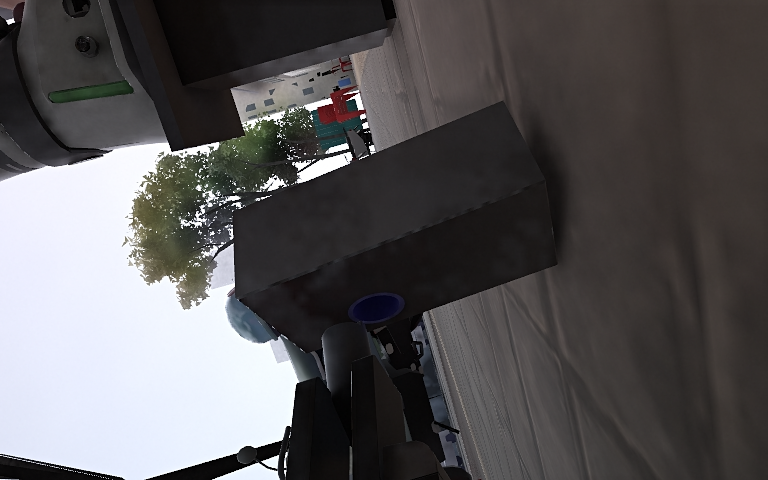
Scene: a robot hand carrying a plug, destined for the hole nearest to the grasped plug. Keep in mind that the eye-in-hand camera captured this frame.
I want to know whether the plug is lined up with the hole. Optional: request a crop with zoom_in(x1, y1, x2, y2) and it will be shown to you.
zoom_in(240, 230, 450, 440)
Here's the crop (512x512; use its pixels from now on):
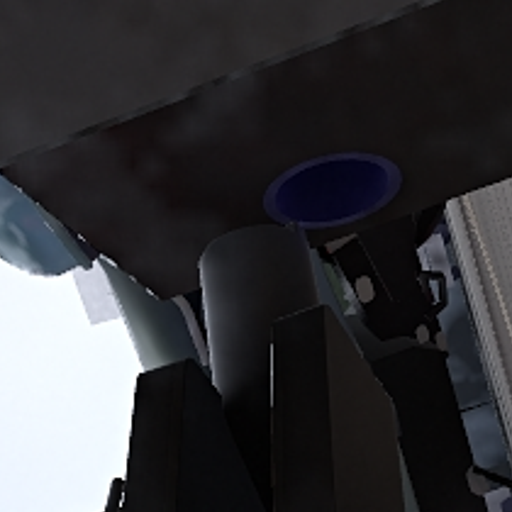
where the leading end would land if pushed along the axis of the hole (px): (245, 194)
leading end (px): (253, 242)
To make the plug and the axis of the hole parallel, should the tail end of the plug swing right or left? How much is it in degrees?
right, 1 deg
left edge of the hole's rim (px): (274, 203)
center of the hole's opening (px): (332, 191)
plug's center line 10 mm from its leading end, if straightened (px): (265, 311)
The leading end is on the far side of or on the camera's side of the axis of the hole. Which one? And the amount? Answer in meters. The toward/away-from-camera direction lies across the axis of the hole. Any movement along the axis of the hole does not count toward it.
camera's side, 0.004 m
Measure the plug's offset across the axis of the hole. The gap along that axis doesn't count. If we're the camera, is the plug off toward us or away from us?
toward us
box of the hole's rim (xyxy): [274, 159, 389, 222]
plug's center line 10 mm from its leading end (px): (264, 311)
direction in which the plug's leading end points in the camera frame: [-0.18, -0.78, 0.60]
